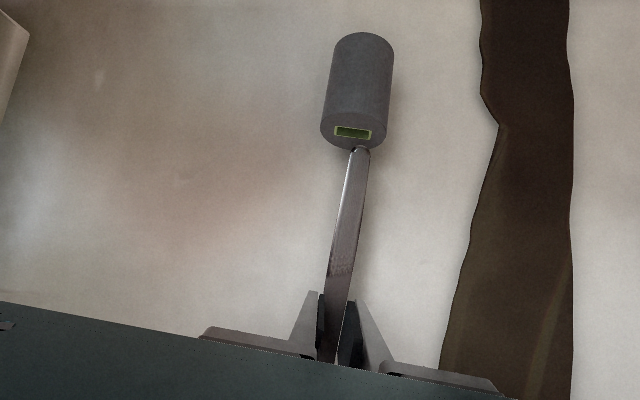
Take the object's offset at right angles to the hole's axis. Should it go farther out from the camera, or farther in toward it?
Farther in toward the camera, 7.0 mm.

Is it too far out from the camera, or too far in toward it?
Too far out from the camera, 7.0 mm.

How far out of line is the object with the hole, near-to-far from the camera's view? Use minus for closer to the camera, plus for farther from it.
+7.0 mm

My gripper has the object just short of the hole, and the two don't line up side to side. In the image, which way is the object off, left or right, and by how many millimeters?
Right, 4.9 mm

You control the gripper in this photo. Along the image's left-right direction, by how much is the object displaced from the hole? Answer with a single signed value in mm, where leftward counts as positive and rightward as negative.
-4.9 mm

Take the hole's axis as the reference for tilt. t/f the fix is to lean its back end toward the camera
true

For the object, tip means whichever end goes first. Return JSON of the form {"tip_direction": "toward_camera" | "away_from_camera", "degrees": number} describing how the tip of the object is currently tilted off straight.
{"tip_direction": "toward_camera", "degrees": 9}

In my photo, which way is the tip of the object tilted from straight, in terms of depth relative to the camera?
Toward the camera
